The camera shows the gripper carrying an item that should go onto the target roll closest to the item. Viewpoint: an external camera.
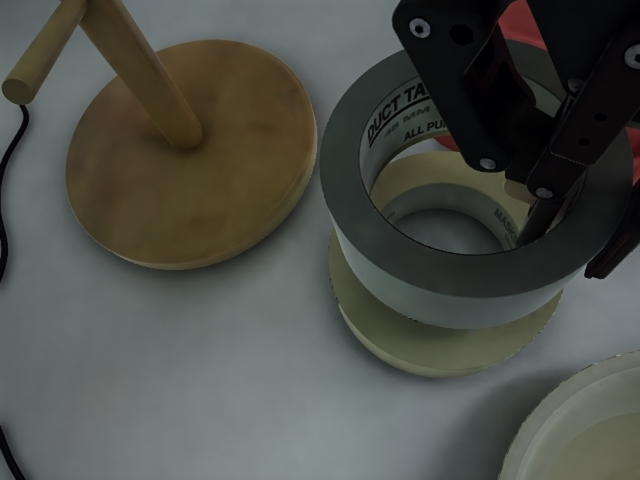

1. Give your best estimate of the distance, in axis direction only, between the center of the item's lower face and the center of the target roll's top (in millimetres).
34.9

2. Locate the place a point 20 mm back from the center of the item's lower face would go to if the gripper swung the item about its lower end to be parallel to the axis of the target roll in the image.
(461, 188)

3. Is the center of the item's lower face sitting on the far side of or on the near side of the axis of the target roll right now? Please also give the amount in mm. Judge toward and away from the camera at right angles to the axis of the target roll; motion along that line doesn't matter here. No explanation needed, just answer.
6.2 mm to the far side

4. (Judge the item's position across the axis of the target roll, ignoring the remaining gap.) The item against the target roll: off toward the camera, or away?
away

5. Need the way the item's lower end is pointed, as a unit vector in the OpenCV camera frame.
[0.15, 0.37, 0.92]

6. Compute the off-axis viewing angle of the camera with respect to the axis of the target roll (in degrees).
21.0

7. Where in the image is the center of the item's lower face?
(456, 210)

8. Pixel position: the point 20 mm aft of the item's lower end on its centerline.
(461, 188)

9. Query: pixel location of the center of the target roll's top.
(442, 250)

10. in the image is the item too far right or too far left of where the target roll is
too far right

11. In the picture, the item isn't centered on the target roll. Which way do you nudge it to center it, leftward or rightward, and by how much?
Leftward, 2.6 mm

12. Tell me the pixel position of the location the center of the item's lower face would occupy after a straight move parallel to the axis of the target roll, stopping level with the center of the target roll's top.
(450, 240)
